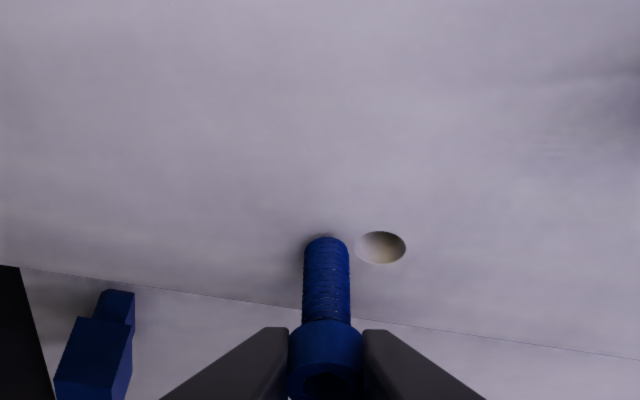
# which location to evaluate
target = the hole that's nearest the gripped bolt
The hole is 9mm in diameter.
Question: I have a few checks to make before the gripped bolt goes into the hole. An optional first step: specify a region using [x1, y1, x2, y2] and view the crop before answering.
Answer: [190, 120, 470, 400]
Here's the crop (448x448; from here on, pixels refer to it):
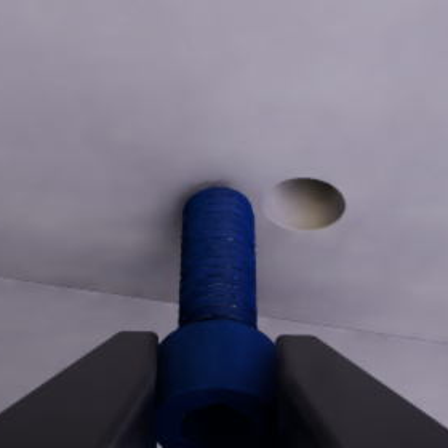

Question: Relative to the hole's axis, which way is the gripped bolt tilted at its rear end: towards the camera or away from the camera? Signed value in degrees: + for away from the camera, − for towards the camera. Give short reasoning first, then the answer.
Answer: If it were straight, the gripped bolt would be seen about 50° from end-on
It's seen about 45° from end-on
Its rear end leans 50 - 45 = 5° towards the camera, so its leading end points away from the camera
Answer: -5

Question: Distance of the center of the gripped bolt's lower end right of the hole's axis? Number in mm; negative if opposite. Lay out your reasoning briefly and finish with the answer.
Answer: Leading end at (218, 212), hole at (304, 205)
Gap along the axis ≈ 1.9 mm
Pushed straight in, it lands at (219, 199)
Its miss has a component of 84.4 px left
Scale that way ≈ 8.84 px/mm
Offset = 84.4 / 8.84 = 9.5 mm
Answer: -9.5

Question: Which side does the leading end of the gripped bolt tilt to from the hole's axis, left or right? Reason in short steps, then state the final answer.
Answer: Leading end at (218, 212)
20 mm back along its center line: (217, 356)
If it were straight, that would be at (203, 366)
The difference has a component of 13.9 px right
At about 10.05 px/mm, that's 13.9 / 10.05 = 1.4 mm
Its rear end leans asin(1.4 / 20) = 4° that way, so its leading end points left
Answer: left
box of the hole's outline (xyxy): [264, 179, 344, 230]
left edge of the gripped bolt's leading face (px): (182, 212)
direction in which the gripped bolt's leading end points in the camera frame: [0.01, -0.65, 0.76]
